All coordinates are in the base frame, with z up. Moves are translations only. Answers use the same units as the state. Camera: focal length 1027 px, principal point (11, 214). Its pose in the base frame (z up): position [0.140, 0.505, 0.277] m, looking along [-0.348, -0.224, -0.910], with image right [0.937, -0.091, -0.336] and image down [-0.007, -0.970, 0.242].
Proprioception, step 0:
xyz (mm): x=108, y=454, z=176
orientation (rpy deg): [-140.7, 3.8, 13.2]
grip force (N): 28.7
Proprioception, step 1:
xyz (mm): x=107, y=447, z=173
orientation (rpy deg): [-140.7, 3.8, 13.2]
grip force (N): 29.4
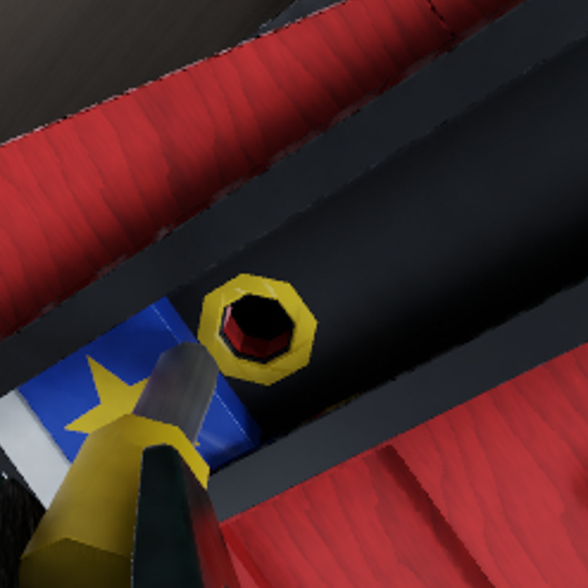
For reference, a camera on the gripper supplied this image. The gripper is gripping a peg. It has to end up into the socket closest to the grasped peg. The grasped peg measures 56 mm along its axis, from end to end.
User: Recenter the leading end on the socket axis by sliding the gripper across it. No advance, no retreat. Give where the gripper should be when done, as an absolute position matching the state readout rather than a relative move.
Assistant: x=115, y=449, z=173
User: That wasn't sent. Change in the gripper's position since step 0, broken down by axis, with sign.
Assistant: x=-1, y=-7, z=-3
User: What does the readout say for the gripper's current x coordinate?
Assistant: 107 mm
